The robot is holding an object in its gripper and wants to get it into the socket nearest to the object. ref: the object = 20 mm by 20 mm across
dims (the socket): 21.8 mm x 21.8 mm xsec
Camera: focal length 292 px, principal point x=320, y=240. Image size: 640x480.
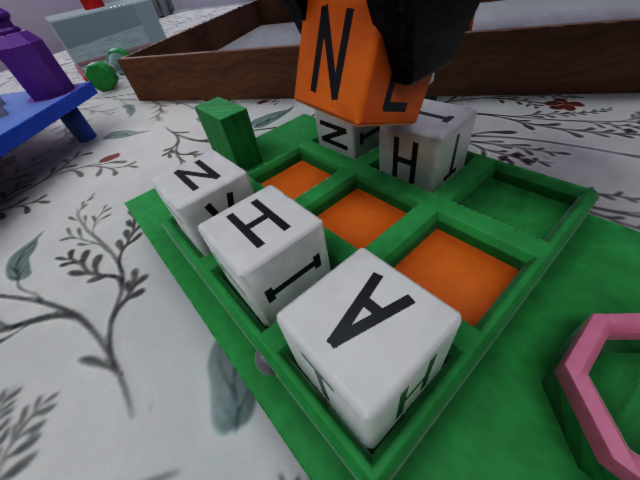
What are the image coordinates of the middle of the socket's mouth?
x=358, y=206
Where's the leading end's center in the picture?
x=354, y=113
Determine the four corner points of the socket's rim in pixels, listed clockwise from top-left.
x=301, y=210, x=356, y=173, x=419, y=202, x=360, y=250
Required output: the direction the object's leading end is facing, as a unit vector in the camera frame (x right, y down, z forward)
[-0.17, 0.81, 0.56]
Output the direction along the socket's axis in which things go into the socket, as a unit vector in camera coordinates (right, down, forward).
[0.13, 0.69, 0.71]
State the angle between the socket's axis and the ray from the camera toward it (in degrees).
50 deg
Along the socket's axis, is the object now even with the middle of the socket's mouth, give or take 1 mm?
No
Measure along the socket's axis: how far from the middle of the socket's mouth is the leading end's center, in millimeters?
26.3 mm
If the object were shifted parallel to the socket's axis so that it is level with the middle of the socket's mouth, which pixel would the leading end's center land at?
x=359, y=205
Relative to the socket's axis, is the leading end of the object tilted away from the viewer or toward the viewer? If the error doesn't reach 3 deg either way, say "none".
Toward
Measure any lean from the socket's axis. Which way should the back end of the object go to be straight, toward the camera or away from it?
Toward the camera, by 13°.
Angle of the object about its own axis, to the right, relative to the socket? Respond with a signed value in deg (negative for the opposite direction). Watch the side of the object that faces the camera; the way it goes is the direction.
-2
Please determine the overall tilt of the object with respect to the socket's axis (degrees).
21 deg
